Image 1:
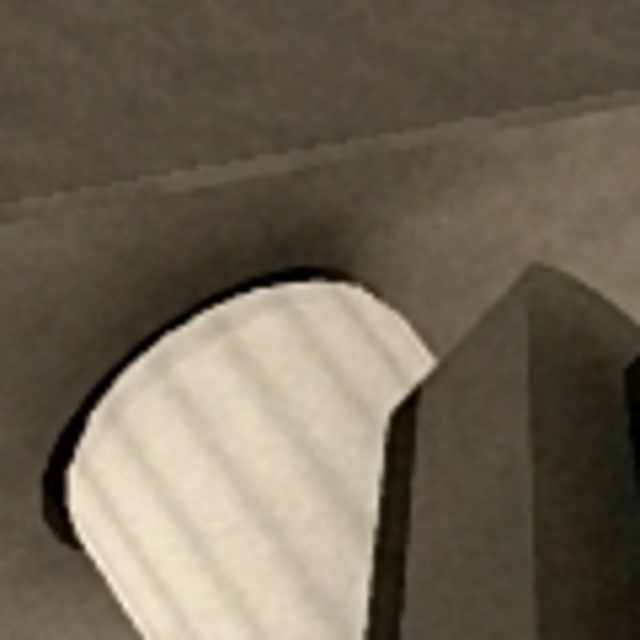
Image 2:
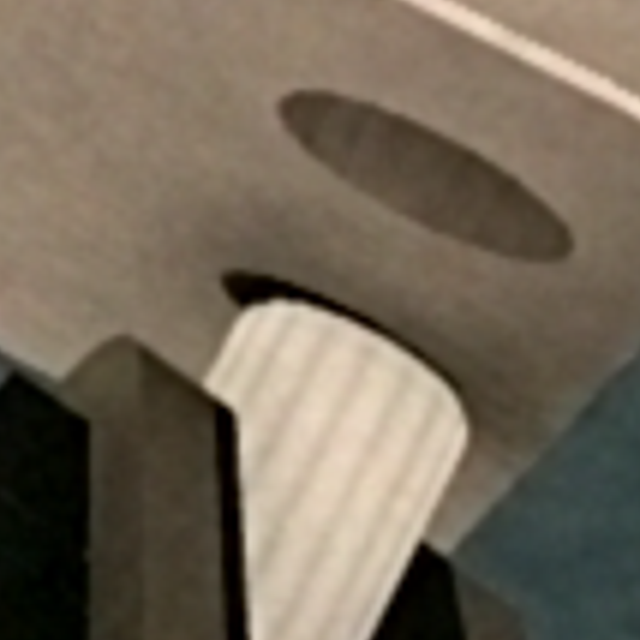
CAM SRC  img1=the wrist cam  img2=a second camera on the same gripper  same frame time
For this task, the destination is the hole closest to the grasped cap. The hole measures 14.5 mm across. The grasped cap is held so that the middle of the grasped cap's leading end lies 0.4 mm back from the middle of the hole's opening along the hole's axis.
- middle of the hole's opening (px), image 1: (216, 415)
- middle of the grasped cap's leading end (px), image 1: (220, 398)
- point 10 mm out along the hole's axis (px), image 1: (369, 618)
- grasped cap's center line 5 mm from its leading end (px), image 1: (291, 501)
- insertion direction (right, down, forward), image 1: [-0.56, -0.69, 0.46]
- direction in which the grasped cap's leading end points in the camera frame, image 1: [-0.52, -0.71, 0.47]
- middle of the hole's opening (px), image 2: (339, 340)
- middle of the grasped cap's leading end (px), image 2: (362, 358)
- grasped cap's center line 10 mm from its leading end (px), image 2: (279, 521)
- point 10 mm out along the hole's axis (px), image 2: (257, 504)
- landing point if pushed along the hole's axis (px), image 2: (365, 351)
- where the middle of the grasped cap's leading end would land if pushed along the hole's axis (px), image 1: (214, 389)
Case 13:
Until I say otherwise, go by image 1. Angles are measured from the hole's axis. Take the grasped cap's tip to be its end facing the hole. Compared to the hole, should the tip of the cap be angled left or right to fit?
Left.
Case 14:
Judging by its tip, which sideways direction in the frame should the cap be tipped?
Left
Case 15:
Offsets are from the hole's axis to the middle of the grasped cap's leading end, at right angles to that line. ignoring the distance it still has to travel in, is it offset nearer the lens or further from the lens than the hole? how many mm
nearer the lens, 1.6 mm
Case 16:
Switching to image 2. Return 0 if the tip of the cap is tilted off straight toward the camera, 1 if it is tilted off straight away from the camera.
1
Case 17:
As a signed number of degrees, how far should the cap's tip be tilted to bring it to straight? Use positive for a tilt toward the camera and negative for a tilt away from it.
+2°
